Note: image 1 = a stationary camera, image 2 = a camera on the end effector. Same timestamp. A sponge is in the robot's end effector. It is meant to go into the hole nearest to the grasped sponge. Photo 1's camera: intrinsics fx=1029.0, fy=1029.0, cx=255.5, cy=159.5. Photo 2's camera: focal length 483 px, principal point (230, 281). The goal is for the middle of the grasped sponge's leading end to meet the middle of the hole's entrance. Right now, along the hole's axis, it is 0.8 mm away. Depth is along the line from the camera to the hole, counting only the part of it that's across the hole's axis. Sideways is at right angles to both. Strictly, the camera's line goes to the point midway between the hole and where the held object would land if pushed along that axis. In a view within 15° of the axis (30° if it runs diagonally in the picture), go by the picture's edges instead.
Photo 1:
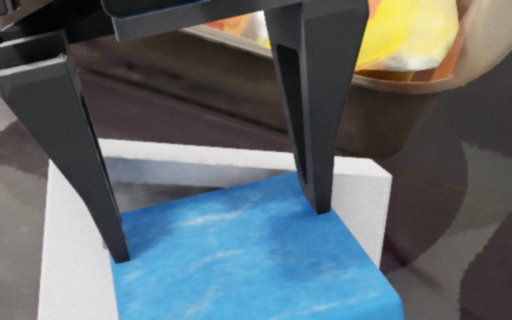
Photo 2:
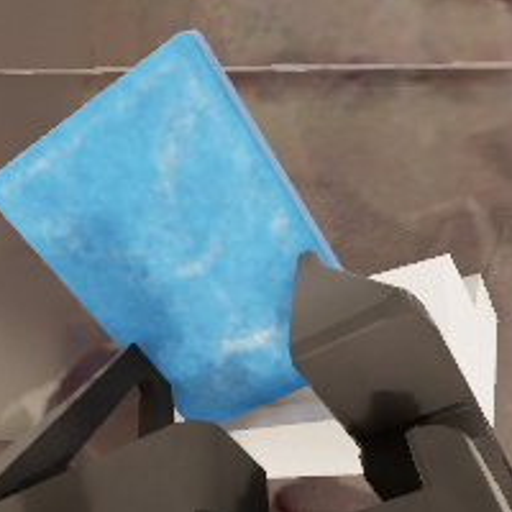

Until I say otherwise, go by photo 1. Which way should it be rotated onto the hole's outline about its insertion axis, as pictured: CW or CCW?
CW

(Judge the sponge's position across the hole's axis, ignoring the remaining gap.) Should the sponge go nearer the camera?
No

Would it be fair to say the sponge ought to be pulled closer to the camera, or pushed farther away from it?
pushed

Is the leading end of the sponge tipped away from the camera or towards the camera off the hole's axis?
Towards
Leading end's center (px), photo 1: (210, 218)
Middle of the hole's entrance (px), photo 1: (214, 222)
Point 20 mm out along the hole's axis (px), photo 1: (222, 238)
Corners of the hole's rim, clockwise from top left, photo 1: (107, 179), (324, 194), (315, 262), (101, 250)
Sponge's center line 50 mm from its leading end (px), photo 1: (234, 275)
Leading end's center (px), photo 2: (283, 379)
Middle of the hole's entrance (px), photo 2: (281, 377)
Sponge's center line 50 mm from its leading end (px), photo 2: (204, 270)
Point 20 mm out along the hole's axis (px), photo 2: (252, 340)
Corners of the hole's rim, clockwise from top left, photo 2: (210, 367), (388, 329), (383, 391), (189, 419)
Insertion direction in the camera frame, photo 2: [0.55, 0.72, 0.43]
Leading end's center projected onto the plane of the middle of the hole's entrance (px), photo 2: (284, 380)
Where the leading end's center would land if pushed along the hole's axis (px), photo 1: (210, 217)

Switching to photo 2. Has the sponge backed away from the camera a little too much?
No

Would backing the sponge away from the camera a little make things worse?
No
